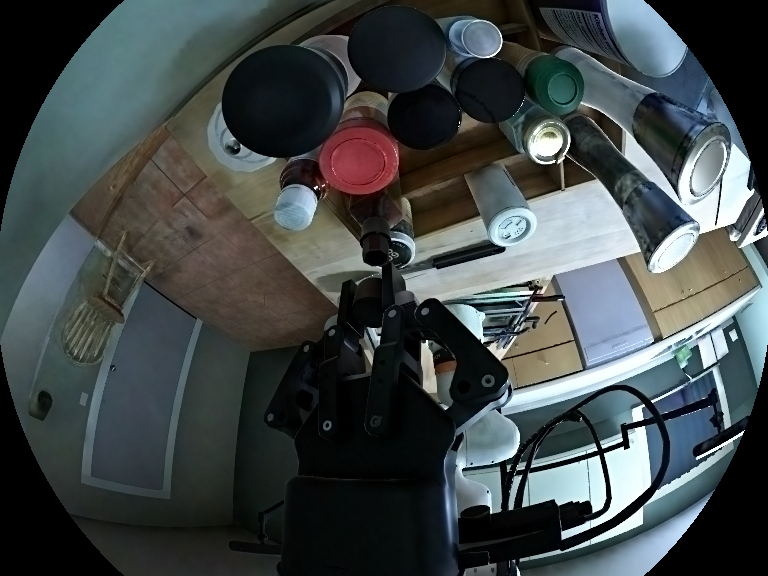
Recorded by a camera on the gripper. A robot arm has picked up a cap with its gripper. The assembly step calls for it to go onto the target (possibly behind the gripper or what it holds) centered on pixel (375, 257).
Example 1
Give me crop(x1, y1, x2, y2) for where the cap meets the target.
crop(310, 210, 430, 330)
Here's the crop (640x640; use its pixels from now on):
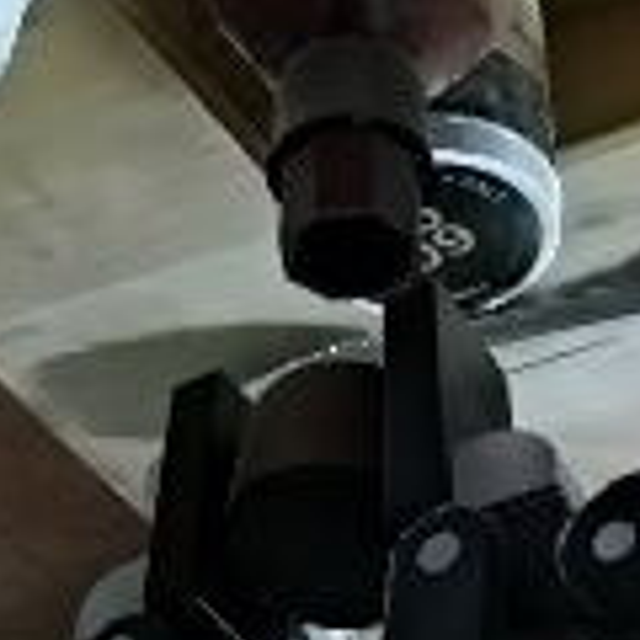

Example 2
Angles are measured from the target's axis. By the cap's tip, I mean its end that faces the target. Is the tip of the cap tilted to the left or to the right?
The tip is tilted to the right.

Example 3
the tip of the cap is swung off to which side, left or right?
right

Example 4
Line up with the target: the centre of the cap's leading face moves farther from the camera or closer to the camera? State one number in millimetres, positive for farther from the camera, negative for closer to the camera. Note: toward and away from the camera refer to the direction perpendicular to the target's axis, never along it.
6.4

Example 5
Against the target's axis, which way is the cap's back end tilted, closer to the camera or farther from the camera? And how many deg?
Closer, 16 degrees

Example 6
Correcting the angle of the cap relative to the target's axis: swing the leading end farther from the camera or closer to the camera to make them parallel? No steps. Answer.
Closer

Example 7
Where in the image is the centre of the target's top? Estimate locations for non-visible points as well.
(351, 255)

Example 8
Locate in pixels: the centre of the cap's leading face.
(349, 442)

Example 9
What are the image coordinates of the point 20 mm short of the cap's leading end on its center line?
(333, 553)

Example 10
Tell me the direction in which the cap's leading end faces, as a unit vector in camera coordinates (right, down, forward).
[0.07, -0.63, 0.78]

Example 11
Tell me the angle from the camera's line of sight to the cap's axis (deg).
40 degrees

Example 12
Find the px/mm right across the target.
6.9

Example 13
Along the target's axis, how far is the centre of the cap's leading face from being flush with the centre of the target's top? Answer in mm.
36.6 mm

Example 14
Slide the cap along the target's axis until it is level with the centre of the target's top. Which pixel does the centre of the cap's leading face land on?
(351, 226)
